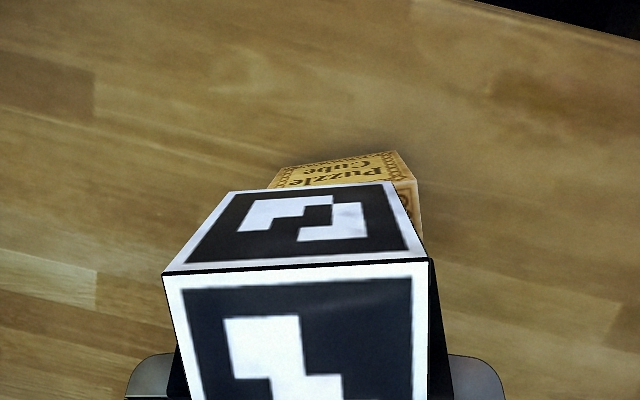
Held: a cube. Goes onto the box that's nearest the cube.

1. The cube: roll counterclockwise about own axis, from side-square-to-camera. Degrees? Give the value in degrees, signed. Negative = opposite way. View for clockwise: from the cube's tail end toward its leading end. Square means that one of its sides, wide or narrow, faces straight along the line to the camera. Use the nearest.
9.6
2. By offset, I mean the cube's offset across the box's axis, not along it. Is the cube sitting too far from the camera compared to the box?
No
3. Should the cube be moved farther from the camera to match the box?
Yes
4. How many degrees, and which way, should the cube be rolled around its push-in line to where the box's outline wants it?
5.3° counterclockwise.
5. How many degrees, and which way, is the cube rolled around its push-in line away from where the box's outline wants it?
5.3° clockwise.
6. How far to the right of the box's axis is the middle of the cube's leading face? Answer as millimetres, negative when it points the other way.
-11.3
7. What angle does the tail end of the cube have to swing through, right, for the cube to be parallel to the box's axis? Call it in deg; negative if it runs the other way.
-1.8
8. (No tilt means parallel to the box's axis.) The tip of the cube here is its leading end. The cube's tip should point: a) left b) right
b
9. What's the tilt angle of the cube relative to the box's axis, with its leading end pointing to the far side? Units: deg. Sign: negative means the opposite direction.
-1.8
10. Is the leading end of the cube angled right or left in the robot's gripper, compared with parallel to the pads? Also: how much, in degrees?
2.1° left
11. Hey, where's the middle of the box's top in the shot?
[346, 266]
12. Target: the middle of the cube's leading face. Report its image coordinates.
[315, 259]
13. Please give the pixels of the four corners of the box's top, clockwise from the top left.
[253, 203], [417, 178], [433, 325], [285, 341]
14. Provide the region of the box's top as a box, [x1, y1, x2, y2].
[253, 178, 433, 341]
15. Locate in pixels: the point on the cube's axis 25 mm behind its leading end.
[312, 299]
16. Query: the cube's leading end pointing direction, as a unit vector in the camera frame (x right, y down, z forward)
[0.03, -0.33, 0.94]
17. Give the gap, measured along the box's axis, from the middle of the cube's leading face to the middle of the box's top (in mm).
4.3
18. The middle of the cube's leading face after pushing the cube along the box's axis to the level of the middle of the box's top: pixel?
[316, 254]
